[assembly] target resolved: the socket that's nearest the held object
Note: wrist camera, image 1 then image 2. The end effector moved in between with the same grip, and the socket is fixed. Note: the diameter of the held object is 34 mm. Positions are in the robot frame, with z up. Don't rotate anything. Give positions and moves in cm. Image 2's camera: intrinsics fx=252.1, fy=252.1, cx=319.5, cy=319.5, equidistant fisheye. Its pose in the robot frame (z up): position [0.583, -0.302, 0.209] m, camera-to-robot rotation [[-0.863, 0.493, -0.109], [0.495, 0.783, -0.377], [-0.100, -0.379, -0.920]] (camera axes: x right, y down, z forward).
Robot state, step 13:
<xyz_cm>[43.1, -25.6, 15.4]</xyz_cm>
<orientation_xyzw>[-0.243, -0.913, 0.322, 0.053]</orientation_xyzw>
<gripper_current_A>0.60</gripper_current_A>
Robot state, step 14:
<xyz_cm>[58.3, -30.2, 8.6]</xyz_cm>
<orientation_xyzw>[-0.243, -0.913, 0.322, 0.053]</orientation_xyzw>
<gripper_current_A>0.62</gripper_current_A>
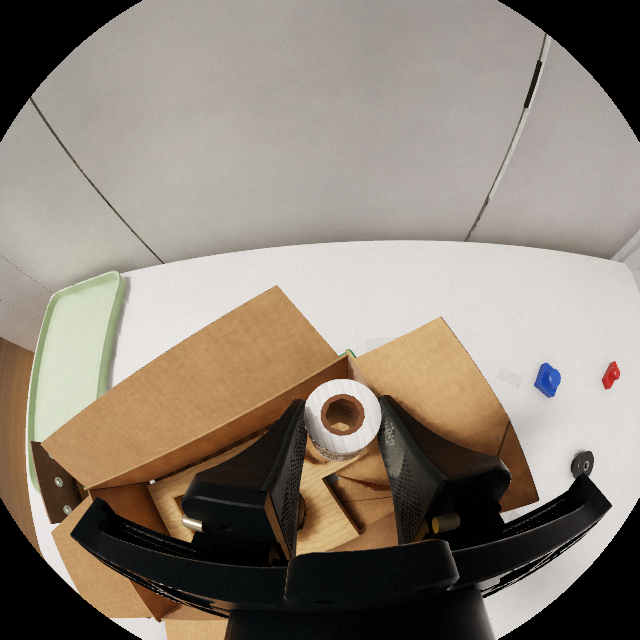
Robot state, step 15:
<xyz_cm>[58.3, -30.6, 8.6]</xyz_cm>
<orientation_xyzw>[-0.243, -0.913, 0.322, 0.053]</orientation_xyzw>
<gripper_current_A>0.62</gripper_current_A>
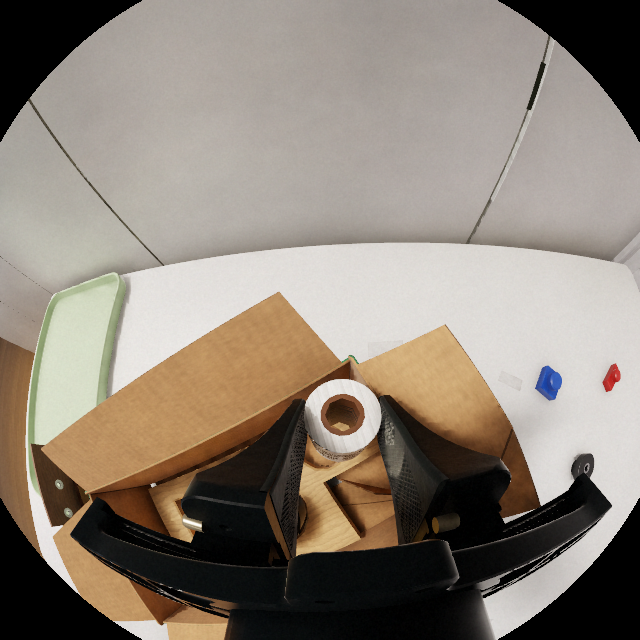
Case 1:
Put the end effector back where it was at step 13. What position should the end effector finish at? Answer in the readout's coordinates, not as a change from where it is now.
[43.1, -25.6, 15.4]
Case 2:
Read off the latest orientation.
[-0.243, -0.913, 0.322, 0.053]
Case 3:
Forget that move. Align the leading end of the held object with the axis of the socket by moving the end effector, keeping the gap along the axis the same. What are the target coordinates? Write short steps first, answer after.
Now at [58.3, -30.6, 8.6]
Move by [1.9, 0.3, 0.0]
x: 58.3 + 1.9 = 60.2
y: -30.6 + 0.3 = -30.3
z: 8.6 + 0.0 = 8.6
So: [60.2, -30.3, 8.6]
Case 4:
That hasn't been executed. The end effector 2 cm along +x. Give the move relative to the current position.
[2.0, 0.0, 0.0]
